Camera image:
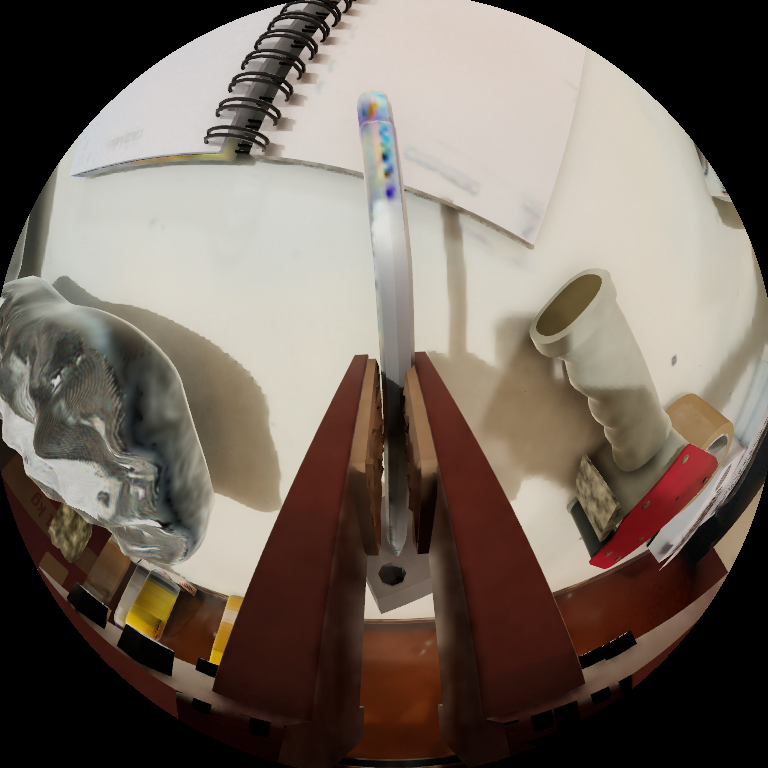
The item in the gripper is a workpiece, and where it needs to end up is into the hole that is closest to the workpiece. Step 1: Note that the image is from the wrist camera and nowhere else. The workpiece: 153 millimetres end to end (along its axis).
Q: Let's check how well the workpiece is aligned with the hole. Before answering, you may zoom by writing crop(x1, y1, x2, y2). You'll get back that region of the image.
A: crop(350, 500, 450, 600)
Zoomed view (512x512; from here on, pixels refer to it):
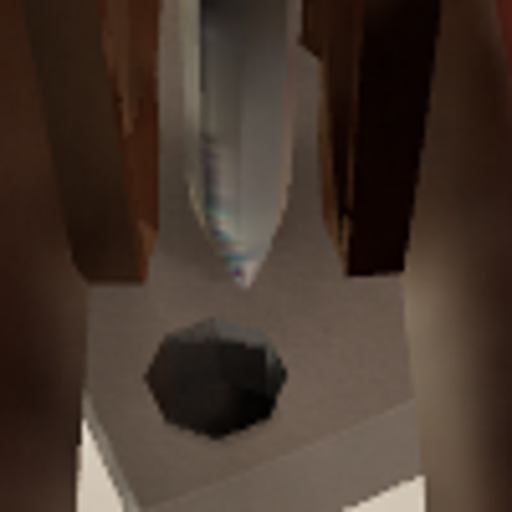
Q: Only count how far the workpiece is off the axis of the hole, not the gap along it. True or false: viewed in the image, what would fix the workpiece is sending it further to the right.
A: False
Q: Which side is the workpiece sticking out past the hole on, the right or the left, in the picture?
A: right
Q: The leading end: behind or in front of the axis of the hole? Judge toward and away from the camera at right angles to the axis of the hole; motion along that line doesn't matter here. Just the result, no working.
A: behind
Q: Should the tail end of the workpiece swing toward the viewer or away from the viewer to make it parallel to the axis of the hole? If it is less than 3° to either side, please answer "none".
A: none
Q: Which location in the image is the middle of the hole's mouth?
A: [216, 376]
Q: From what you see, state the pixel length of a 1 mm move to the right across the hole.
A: 12.3
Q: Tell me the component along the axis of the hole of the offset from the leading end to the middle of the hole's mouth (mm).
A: 1.0
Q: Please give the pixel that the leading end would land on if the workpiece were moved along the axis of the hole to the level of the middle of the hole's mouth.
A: [244, 288]
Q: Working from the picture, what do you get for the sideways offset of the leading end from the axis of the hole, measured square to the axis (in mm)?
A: 9.1
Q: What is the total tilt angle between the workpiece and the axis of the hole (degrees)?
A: 0.5
